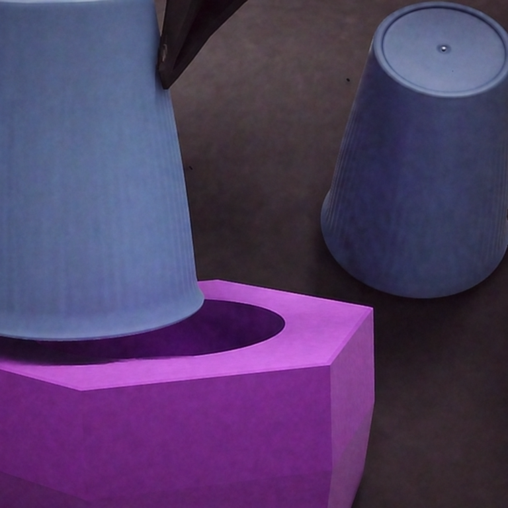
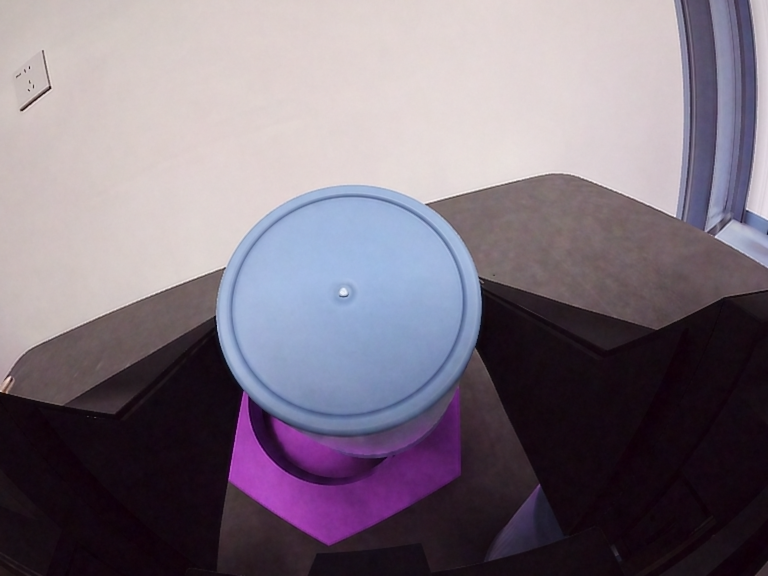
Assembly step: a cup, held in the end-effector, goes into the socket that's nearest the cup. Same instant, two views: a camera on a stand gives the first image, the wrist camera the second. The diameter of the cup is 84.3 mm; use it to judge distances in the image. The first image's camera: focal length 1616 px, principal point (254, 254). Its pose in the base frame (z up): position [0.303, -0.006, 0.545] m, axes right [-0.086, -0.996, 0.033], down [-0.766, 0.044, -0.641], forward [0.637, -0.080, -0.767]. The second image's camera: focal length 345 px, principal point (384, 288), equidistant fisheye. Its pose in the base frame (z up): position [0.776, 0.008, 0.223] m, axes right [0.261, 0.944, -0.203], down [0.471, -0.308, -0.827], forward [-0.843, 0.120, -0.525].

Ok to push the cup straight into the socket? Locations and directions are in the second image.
No. Swing the cup's rear end 3 deg toward the bottom of the picture, pivoting on its leading end. Move the cup 22.5 mm left and 15.1 mm toward the bottom of the picture. Then push it straight in.
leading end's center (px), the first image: (82, 306)
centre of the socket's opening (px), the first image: (159, 326)
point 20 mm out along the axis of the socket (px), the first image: (156, 271)
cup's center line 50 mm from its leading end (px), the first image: (76, 164)
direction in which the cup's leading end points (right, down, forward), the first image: [0.02, 0.97, 0.24]
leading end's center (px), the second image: (369, 373)
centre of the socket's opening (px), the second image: (327, 403)
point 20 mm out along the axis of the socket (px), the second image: (321, 402)
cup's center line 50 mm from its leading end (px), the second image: (362, 353)
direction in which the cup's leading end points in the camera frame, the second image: [0.01, 0.39, 0.92]
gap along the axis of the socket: 10.3 mm
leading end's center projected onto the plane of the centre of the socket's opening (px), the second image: (370, 375)
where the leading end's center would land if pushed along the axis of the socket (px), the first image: (84, 334)
